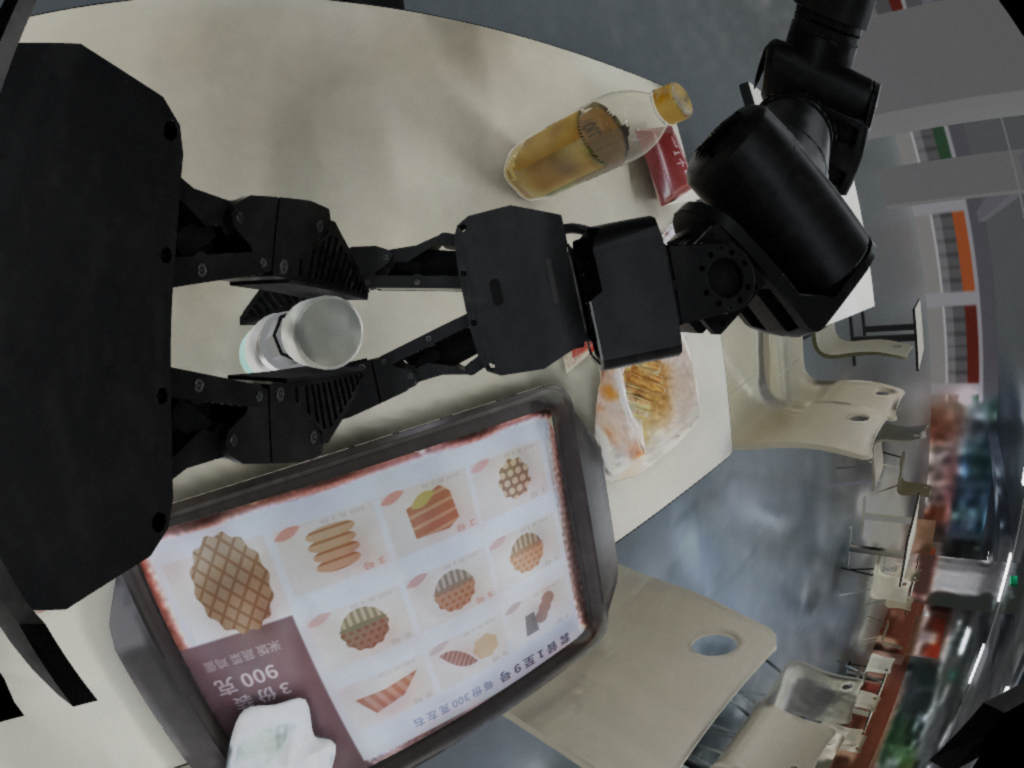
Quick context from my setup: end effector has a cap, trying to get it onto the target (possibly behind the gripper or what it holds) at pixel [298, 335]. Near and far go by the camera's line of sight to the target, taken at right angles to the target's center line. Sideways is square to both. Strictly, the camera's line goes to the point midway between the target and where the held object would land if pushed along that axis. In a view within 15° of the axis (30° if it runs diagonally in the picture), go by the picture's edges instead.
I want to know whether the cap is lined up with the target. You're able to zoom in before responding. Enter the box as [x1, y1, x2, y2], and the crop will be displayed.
[240, 270, 360, 390]
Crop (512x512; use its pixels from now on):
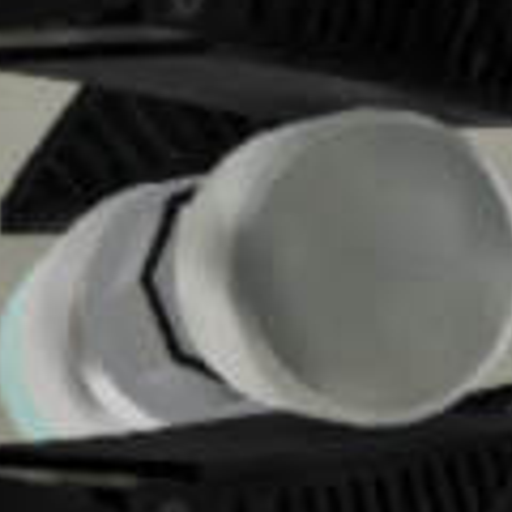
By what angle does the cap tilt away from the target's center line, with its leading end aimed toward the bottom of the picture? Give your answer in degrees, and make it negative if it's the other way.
-6.9
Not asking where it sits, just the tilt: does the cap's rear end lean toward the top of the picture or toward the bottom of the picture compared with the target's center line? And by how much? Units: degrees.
6.9° down
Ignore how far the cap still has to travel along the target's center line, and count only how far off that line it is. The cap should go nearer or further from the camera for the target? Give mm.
Nearer, 4.7 mm.
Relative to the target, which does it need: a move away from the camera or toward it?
toward
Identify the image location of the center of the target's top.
(250, 278)
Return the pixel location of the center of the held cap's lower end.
(312, 267)
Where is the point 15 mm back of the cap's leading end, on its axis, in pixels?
(353, 267)
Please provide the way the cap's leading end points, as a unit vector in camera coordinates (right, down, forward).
[-0.64, -0.09, 0.77]
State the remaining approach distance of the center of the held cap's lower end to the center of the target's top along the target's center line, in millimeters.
Hard to tell from nearly end-on: probably 1 to 25 mm. A side view would help.
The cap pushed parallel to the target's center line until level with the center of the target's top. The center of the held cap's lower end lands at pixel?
(295, 276)
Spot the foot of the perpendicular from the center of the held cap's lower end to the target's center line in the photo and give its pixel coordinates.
(265, 270)
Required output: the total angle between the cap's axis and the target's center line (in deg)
7.1
